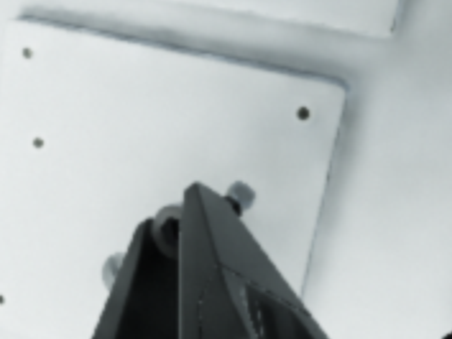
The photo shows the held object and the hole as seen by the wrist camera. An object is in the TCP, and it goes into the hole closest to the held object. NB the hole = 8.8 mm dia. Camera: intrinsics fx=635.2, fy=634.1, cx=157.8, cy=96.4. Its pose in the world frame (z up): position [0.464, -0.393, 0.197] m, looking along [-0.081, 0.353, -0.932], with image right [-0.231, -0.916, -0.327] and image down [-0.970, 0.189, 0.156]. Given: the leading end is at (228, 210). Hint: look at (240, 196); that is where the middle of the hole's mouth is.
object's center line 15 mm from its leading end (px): (201, 221)
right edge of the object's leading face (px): (242, 213)
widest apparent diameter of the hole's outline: 30 px
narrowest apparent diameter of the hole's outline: 27 px
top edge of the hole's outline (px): (240, 182)
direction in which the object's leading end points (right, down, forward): [0.55, -0.03, 0.84]
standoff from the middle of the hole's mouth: 20.6 mm
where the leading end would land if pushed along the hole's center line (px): (243, 188)
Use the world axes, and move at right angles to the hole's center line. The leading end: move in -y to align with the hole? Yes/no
no
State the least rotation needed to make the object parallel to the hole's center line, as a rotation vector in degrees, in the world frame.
[12, -9, 0]
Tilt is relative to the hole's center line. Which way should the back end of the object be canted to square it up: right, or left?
It should be canted right.
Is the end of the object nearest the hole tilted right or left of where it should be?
right
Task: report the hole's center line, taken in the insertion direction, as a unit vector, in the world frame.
[0.00, 0.00, -1.00]
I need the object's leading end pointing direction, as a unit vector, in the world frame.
[-0.16, -0.21, -0.96]
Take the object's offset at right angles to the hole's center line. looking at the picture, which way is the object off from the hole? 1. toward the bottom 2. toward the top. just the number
2
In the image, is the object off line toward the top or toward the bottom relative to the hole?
Toward the top
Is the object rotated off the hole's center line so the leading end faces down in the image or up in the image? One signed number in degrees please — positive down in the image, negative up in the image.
6.2
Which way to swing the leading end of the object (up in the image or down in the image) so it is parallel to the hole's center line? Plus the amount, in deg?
up, 6.2 degrees
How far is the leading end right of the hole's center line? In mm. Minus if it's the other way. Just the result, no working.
0.9
